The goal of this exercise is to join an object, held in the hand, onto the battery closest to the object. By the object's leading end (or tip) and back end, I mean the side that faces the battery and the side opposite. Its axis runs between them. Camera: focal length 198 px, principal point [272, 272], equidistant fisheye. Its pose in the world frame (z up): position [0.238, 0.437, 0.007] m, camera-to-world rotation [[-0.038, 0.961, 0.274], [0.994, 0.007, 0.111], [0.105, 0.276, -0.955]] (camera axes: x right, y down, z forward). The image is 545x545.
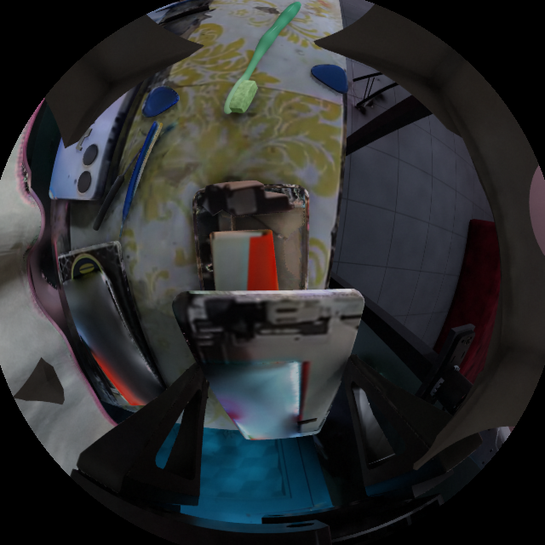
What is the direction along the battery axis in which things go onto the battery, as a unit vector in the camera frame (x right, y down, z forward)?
[-0.11, -0.28, 0.96]
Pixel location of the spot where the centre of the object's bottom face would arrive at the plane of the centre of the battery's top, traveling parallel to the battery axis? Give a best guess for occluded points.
[268, 356]
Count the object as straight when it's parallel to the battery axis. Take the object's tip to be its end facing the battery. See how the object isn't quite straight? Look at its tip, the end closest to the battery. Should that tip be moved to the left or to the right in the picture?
Left
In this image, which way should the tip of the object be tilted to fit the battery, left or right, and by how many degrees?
Left, 3 degrees
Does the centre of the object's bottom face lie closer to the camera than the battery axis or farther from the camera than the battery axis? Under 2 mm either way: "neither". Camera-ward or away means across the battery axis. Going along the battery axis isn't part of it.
Farther
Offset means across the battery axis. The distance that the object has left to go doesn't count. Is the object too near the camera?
No
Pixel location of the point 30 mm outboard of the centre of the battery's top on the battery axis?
[254, 347]
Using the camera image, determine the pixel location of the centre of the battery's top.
[253, 321]
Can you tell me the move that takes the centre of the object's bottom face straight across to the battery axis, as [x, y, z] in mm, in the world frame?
[-33.2, -12.0, 0.0]
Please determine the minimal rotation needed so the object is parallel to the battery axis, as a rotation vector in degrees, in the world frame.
[-3, -9, 0]
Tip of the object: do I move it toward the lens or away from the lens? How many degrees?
Away from the lens, 8°
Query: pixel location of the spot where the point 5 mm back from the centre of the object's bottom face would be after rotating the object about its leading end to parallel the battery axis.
[275, 403]
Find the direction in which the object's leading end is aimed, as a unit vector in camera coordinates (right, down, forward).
[-0.05, -0.42, 0.91]
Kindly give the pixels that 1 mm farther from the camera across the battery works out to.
1.2
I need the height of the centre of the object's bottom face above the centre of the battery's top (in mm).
42.8 mm
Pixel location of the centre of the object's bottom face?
[274, 397]
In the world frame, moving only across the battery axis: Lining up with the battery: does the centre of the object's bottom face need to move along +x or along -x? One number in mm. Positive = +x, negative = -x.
-33.2
